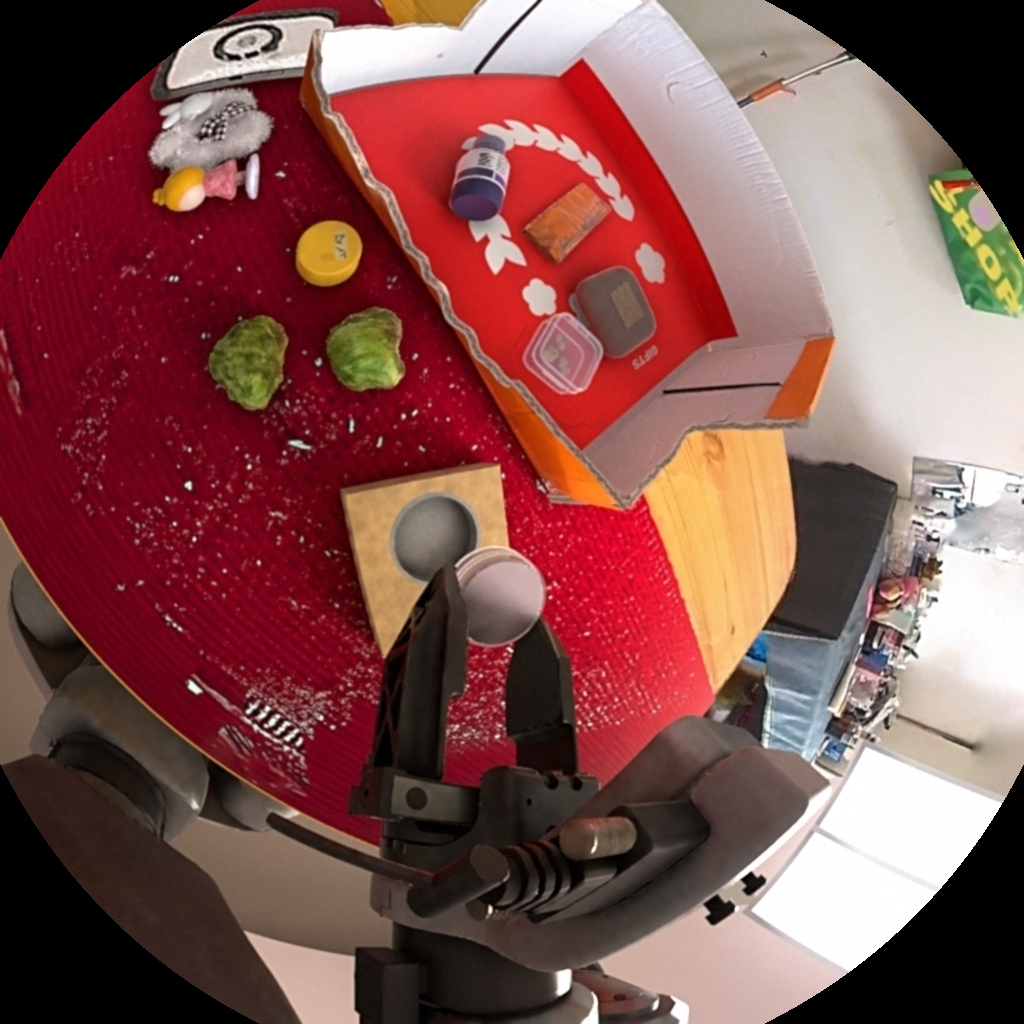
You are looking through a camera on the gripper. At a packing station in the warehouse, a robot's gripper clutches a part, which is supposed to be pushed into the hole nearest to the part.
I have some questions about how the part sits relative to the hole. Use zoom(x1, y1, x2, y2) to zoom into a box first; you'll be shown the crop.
zoom(360, 490, 560, 690)
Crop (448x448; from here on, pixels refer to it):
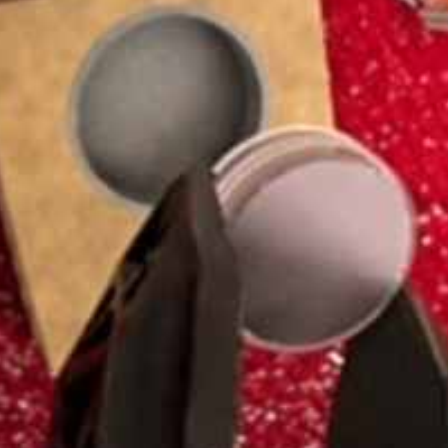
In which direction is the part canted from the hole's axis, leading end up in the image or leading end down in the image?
up
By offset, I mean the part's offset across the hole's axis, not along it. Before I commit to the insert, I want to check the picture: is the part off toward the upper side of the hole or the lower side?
It's off toward the lower side in the picture.
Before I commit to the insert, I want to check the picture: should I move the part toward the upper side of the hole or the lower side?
Move it toward the upper side in the picture.
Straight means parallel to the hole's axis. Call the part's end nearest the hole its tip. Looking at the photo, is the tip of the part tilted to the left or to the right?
To the right.
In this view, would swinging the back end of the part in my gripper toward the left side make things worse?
Yes
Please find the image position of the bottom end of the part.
(288,224)
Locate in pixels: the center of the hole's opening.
(172,112)
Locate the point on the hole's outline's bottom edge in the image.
(177,206)
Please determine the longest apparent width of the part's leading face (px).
212 px
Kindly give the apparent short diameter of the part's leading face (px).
177 px
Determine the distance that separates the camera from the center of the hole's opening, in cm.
18.3 cm
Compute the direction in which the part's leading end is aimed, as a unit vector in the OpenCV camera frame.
[-0.42, -0.24, 0.88]
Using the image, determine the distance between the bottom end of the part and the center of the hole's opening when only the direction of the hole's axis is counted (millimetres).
36.1 mm
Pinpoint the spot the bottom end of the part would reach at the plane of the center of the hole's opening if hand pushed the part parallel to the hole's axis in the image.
(215,168)
